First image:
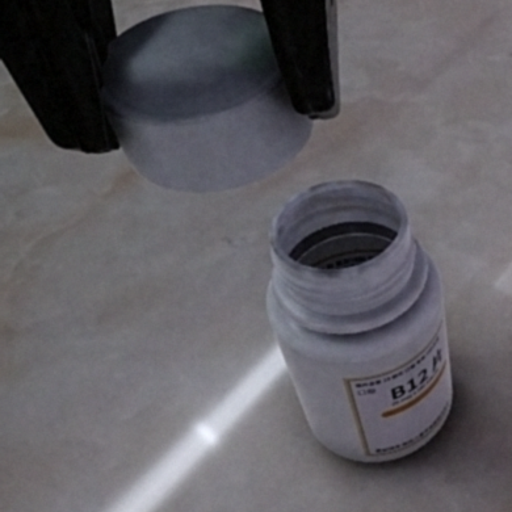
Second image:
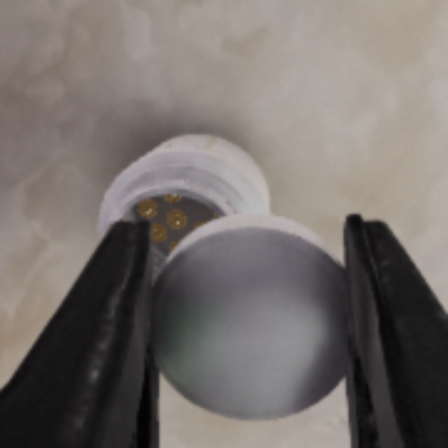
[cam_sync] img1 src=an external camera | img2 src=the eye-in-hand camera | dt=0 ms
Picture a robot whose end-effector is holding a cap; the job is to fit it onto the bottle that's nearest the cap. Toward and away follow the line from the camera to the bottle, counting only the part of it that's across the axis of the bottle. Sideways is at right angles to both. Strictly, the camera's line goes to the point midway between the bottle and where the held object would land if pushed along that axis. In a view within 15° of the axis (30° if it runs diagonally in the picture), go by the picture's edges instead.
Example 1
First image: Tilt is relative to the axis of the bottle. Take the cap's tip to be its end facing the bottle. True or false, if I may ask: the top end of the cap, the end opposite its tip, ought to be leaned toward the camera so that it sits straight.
False
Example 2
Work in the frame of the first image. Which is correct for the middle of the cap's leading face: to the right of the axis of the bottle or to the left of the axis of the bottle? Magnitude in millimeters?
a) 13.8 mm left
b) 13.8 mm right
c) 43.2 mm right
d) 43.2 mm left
a
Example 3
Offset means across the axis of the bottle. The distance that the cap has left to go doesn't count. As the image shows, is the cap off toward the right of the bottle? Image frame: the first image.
No
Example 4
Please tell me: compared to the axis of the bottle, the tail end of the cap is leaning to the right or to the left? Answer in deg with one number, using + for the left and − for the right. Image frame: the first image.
1
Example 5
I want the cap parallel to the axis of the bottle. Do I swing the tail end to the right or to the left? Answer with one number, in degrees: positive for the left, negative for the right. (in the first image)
-1
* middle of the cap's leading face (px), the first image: (222, 129)
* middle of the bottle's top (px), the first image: (338, 223)
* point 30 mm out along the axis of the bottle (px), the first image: (303, 73)
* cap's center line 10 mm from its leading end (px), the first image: (200, 74)
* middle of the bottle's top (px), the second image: (172, 254)
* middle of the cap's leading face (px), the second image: (253, 305)
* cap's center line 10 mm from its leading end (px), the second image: (253, 323)
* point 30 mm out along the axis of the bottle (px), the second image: (145, 305)
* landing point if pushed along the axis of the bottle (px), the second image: (255, 269)
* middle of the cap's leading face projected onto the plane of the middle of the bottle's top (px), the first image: (256, 226)
